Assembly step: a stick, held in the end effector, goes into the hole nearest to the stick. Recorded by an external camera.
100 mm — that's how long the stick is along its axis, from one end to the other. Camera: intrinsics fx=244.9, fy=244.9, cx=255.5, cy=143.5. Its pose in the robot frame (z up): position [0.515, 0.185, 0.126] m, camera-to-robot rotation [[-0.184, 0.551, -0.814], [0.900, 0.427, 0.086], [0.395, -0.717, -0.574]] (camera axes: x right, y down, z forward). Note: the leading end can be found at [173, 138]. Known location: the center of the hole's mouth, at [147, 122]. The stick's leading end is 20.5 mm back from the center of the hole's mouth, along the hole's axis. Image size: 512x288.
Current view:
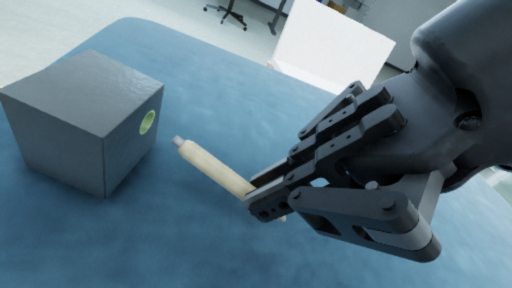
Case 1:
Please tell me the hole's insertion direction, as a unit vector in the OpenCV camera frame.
[-0.90, -0.43, -0.09]
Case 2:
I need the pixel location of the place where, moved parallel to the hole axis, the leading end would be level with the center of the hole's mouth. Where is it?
[144, 124]
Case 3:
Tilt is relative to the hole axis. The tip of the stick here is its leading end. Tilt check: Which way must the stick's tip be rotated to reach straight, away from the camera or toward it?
The tip must be rotated 8° away from the camera.
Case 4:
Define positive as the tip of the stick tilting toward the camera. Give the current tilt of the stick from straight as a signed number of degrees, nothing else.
8
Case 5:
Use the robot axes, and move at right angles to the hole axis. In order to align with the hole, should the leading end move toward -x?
yes
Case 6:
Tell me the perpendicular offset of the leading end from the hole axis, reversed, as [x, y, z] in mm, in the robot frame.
[-3.8, 0.0, -0.1]
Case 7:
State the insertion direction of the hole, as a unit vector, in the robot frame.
[0.00, -1.00, 0.00]
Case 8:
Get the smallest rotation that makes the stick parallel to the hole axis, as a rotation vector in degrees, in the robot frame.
[14, 0, 2]
